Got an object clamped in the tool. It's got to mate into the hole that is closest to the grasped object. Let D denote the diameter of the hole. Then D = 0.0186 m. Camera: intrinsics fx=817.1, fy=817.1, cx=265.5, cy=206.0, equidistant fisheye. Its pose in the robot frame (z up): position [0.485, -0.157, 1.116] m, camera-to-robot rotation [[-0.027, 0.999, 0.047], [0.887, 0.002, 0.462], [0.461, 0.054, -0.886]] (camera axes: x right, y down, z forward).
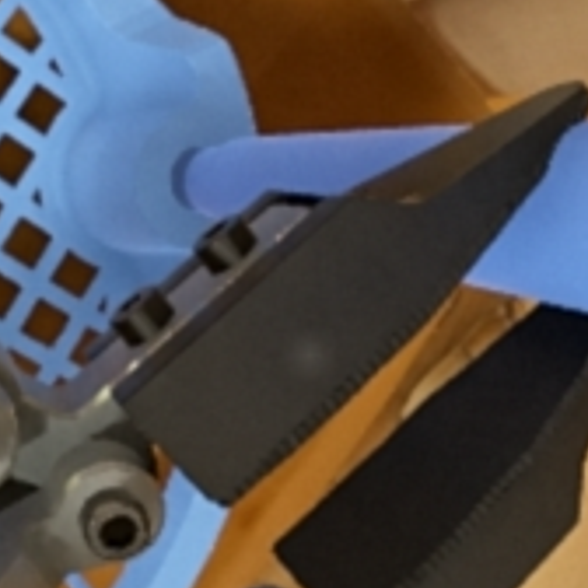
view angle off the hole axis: 23°

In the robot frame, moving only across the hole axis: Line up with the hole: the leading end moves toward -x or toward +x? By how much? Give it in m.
0.000 m
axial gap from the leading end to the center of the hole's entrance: 0.013 m
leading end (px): (217, 181)
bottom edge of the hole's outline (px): (200, 213)
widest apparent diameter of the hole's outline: 69 px
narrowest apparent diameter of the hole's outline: 63 px
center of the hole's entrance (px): (202, 179)
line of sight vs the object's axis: 19°
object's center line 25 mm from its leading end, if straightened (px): (262, 184)

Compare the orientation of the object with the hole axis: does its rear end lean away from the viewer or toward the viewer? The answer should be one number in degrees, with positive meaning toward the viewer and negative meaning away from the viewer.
6

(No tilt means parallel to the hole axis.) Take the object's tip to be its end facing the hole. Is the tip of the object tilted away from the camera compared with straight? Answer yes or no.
yes

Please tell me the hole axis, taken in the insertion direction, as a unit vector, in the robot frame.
[0.00, 0.00, -1.00]

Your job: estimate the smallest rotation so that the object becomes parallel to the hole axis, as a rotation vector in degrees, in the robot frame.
[-6, 0, 0]

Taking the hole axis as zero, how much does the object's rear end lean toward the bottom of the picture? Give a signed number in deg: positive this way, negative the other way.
0

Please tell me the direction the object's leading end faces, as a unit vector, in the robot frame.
[0.00, 0.10, -1.00]
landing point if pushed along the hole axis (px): (196, 180)
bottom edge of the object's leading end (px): (214, 217)
